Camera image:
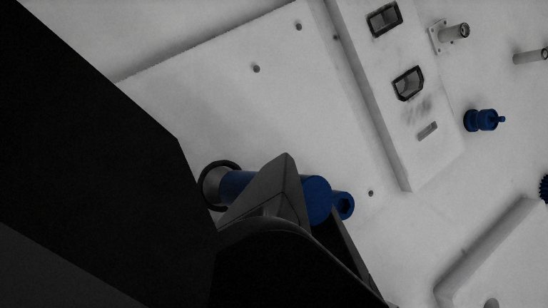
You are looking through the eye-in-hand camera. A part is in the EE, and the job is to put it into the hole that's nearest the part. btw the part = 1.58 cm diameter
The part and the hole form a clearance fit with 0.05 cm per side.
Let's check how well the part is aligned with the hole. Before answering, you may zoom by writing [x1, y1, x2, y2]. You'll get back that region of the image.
[150, 70, 340, 260]
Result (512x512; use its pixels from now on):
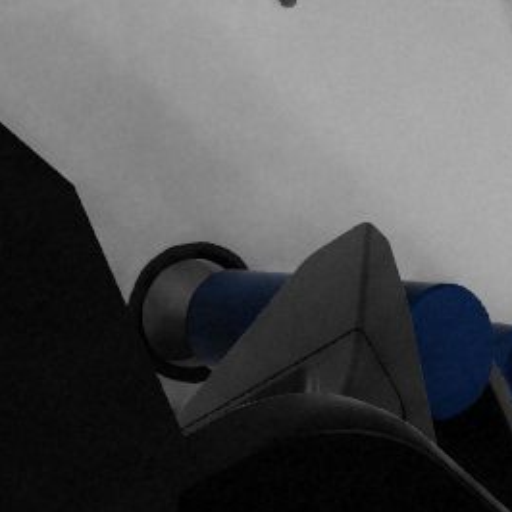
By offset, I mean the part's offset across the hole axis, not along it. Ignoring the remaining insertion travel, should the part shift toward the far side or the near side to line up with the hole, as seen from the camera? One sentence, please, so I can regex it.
It should shift toward the near side.
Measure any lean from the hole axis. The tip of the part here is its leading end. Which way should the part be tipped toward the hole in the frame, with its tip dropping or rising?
rising
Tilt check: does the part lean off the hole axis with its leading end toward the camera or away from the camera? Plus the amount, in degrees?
Toward, 7 deg
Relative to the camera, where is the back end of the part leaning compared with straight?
Away from the camera
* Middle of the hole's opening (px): [195, 313]
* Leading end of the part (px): [230, 321]
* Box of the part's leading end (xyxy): [183, 269, 273, 372]
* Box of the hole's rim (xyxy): [142, 259, 245, 367]
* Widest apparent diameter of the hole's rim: 110 px
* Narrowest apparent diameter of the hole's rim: 101 px
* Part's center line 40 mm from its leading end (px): [396, 344]
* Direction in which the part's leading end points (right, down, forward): [-0.59, 0.00, 0.81]
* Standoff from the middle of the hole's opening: 5 mm
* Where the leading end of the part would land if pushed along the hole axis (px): [217, 317]
